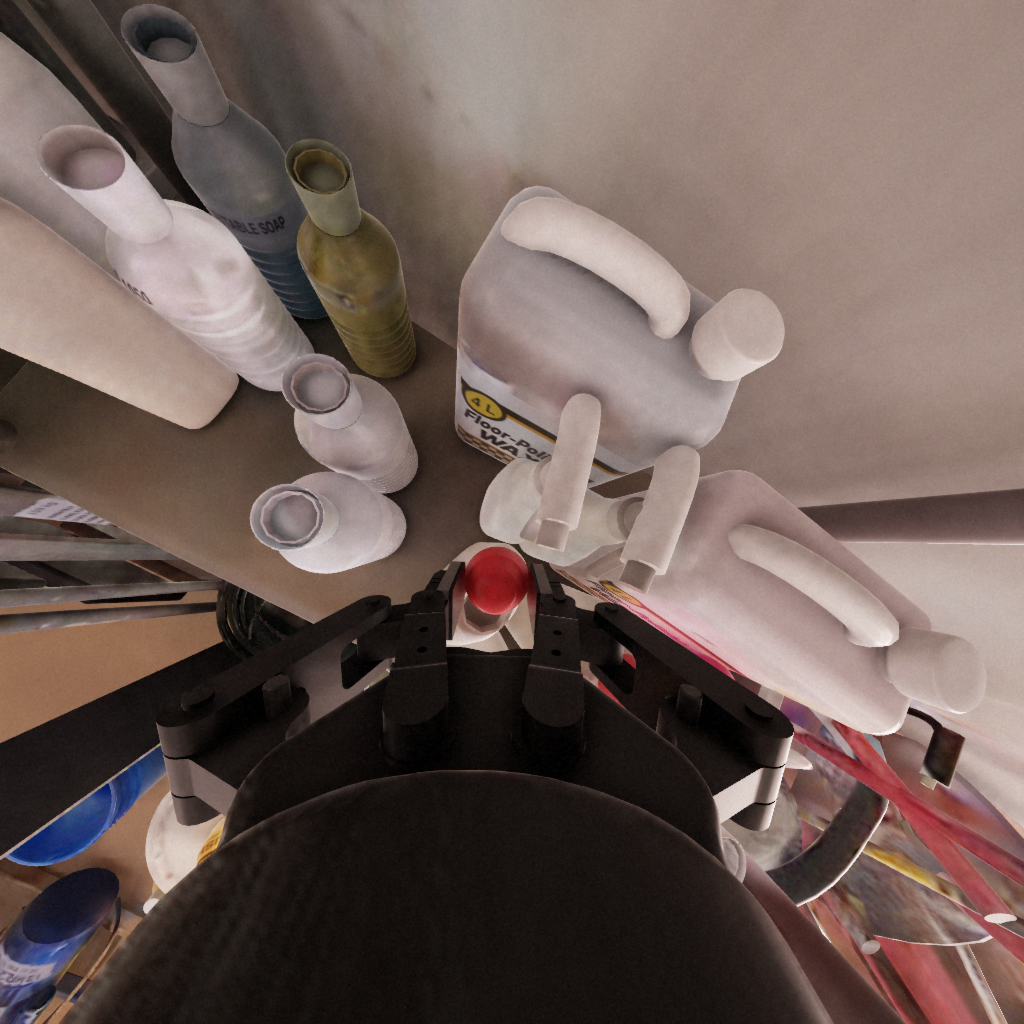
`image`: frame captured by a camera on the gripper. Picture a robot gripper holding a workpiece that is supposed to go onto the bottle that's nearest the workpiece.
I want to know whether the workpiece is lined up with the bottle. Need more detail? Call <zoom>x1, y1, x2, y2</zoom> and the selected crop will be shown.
<zoom>390, 480, 560, 650</zoom>
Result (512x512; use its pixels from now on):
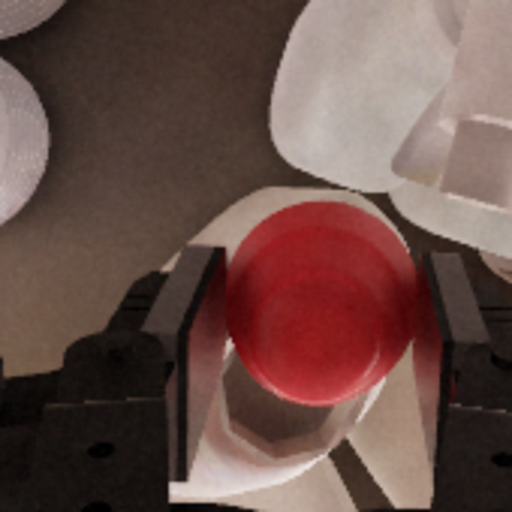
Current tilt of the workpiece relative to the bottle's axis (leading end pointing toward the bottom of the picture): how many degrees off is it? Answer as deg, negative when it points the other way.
-3
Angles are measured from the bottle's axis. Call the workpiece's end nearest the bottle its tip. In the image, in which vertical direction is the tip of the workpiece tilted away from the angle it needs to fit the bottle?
Up
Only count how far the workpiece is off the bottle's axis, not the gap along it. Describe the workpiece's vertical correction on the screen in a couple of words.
Move it down
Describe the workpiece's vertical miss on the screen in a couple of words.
Too far up
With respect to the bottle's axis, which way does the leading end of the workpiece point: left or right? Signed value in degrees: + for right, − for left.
10
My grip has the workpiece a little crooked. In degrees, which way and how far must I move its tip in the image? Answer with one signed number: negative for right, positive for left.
10°
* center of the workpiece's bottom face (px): (321, 298)
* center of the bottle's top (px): (290, 388)
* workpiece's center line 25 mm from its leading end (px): (317, 331)
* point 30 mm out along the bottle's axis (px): (312, 433)
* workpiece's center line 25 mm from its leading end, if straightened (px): (346, 320)
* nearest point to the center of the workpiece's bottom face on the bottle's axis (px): (296, 401)
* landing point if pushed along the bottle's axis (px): (314, 291)
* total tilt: 11 deg
